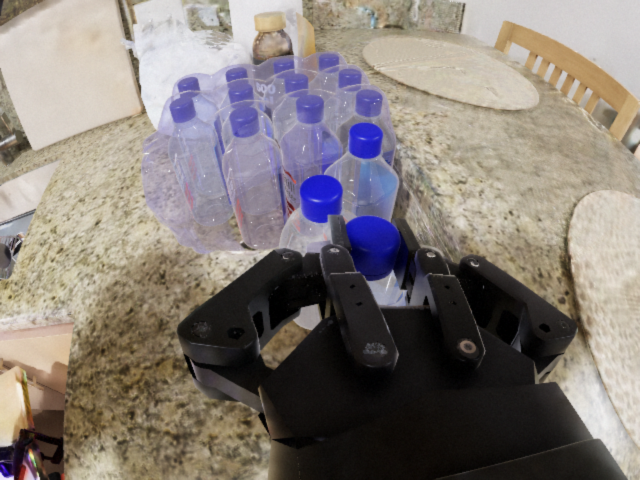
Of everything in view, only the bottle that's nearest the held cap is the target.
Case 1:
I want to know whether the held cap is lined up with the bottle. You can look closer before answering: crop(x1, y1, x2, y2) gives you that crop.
crop(290, 190, 440, 340)
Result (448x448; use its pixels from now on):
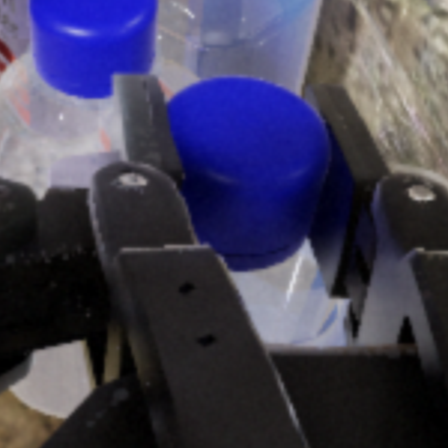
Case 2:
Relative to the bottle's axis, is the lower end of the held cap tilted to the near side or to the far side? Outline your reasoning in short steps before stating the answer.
Lower end at (229,210)
20 mm back along its center line: (247,123)
If it were straight, that would be at (243,138)
The difference has a component of 16.7 px to the far side
At about 4.75 px/mm, that's 16.7 / 4.75 = 3.5 mm
Its upper end leans asin(3.5 / 20) = 10° that way, so its lower end points to the near side
Final answer: near side
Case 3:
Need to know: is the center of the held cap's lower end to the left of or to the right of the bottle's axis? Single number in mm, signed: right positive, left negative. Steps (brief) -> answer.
Lower end at (229,210), bottle at (292,244)
Gap along the axis ≈ 6.3 mm
Pushed straight on, it lands at (225,229)
Its miss has a component of 68.8 px left
Scale that way ≈ 5.49 px/mm
Offset = 68.8 / 5.49 = 12.5 mm
Final answer: -12.5
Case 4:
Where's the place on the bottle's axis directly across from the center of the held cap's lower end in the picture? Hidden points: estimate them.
(298,225)
